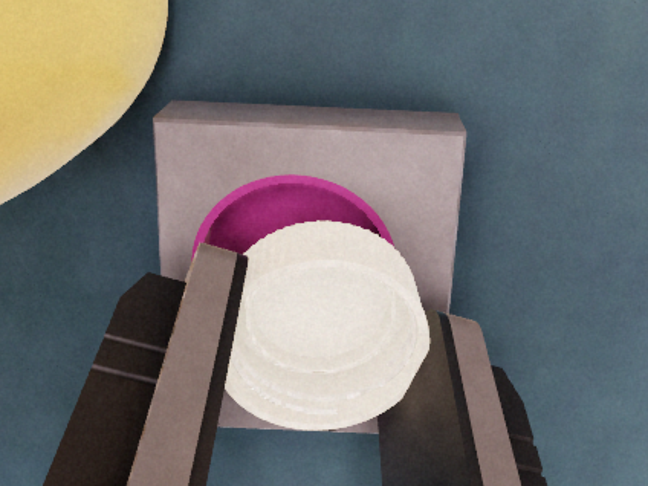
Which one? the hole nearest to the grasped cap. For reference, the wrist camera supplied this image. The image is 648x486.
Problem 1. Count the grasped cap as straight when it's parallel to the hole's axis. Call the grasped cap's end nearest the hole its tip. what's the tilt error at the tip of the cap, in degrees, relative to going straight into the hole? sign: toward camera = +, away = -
+5°

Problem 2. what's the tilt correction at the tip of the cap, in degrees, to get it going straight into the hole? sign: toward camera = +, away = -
-5°

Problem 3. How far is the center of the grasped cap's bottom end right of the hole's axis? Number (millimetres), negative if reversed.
5

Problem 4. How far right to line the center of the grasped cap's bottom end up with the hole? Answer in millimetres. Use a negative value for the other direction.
-5

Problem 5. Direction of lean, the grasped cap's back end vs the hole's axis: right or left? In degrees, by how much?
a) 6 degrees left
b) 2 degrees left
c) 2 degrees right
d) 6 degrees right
d

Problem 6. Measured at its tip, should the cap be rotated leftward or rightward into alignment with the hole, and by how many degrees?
Rightward, 6°

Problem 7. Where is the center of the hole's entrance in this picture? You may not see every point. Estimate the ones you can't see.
x=294, y=270

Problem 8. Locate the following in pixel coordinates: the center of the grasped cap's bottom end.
x=320, y=299

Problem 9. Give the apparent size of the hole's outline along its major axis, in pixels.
189

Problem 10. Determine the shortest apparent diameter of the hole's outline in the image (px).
166

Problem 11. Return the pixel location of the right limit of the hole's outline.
x=387, y=284

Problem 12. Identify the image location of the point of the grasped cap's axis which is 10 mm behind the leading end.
x=322, y=346

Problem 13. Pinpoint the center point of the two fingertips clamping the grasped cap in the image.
x=317, y=361

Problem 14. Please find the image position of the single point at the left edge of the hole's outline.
x=200, y=256

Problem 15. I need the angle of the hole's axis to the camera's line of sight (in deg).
31

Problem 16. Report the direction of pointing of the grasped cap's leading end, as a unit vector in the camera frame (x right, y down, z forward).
[-0.08, -0.39, 0.92]

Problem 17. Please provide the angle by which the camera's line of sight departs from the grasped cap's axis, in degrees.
39

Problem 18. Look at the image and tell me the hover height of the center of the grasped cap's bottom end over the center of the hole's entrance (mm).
7

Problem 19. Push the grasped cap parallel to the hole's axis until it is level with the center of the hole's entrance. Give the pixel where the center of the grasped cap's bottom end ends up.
x=323, y=274

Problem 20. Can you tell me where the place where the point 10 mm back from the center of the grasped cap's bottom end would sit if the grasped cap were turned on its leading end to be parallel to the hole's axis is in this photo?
x=315, y=340

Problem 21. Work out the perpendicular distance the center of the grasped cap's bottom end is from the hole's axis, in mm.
5
